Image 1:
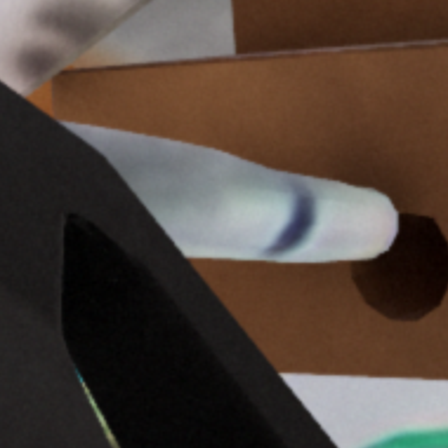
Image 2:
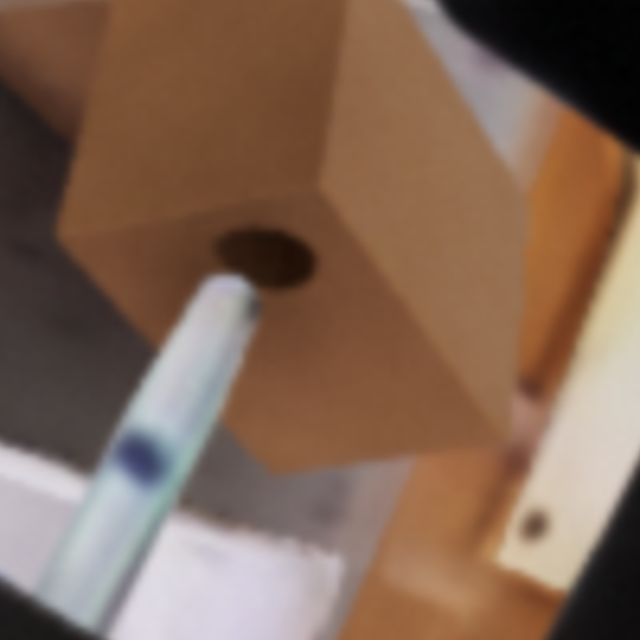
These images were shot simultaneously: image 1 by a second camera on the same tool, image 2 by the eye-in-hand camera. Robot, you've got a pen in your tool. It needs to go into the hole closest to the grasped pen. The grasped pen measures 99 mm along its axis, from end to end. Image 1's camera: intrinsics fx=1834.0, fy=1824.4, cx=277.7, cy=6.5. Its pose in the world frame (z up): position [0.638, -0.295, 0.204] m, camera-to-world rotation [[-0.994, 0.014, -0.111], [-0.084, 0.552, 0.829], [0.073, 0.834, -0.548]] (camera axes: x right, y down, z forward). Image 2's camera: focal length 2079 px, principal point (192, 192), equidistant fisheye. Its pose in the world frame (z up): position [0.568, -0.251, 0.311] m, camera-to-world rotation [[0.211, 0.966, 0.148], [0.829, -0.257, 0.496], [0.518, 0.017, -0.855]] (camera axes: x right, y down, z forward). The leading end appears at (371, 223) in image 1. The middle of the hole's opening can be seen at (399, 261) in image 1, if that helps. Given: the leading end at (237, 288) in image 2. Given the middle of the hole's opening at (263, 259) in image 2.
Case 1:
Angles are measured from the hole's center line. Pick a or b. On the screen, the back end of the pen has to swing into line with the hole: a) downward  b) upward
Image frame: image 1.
a

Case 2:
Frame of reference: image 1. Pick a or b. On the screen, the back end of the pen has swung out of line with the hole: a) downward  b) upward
b

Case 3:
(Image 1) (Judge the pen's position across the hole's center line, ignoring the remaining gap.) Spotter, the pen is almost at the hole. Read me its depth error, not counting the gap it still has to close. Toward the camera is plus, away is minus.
-0.9 mm

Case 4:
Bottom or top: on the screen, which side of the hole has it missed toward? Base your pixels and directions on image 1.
top

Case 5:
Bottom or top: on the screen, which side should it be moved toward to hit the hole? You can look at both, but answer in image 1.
bottom

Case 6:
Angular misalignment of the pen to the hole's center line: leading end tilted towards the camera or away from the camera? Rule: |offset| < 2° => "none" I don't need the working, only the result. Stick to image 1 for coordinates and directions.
away

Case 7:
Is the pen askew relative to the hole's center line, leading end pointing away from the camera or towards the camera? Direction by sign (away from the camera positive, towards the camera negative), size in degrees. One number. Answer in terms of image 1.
11.6
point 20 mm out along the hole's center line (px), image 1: (284, 295)
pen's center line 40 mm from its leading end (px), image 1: (177, 201)
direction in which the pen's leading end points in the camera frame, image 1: [0.40, 0.15, 0.90]
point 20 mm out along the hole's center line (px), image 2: (235, 421)
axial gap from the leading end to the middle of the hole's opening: 1.7 mm
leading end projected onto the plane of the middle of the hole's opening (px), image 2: (239, 274)
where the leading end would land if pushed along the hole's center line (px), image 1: (380, 221)

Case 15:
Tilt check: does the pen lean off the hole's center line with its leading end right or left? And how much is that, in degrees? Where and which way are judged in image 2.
right, 13.3°

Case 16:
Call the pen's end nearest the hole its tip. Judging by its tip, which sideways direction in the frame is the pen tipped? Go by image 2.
Right
